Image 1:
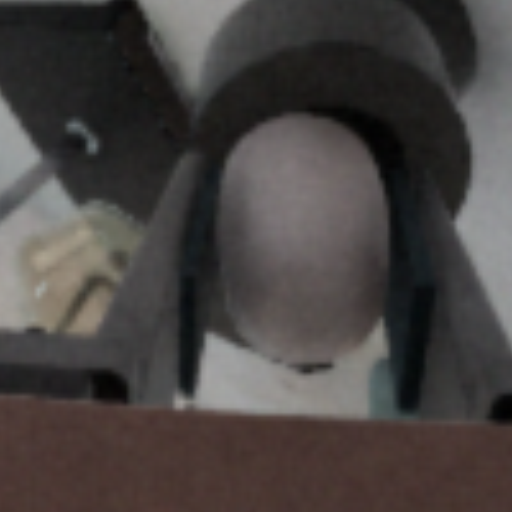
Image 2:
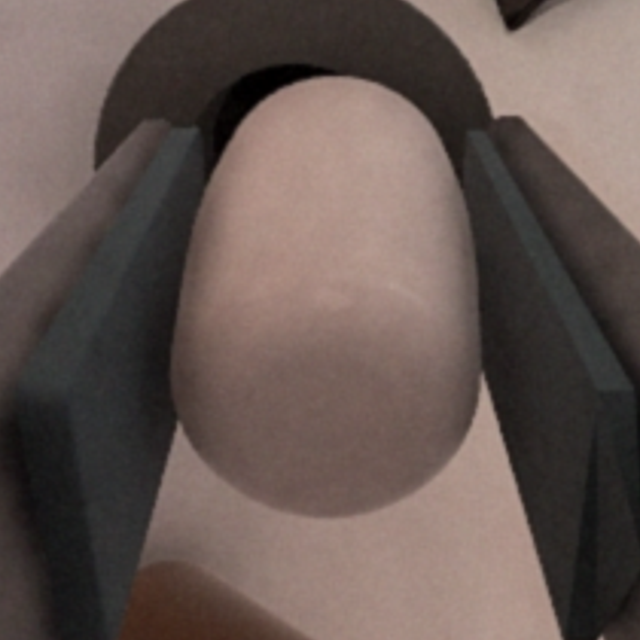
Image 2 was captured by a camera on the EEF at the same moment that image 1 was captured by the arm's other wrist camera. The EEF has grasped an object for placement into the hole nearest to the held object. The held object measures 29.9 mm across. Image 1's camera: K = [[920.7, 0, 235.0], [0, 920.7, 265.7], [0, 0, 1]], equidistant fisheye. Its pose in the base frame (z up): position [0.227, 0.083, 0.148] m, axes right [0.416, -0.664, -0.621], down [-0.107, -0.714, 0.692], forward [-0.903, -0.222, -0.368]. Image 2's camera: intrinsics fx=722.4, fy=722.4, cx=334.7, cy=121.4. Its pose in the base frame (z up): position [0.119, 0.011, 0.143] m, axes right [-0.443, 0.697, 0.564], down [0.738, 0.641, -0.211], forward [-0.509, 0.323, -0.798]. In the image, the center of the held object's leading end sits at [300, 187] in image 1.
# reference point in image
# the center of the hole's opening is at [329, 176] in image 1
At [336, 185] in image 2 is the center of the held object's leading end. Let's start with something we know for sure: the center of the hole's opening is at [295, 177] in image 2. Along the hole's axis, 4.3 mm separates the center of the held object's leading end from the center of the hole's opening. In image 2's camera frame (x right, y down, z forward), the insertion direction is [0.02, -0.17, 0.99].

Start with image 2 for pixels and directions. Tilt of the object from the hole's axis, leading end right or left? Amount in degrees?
0 deg
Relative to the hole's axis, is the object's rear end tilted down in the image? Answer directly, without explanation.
yes
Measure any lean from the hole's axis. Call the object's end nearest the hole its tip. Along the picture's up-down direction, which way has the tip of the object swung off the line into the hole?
Upward
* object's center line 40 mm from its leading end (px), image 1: [306, 297]
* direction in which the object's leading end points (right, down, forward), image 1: [0.04, -0.49, 0.87]
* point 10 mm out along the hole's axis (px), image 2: [289, 196]
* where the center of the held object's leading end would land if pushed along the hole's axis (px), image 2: [336, 177]
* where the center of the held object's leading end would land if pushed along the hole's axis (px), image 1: [300, 175]
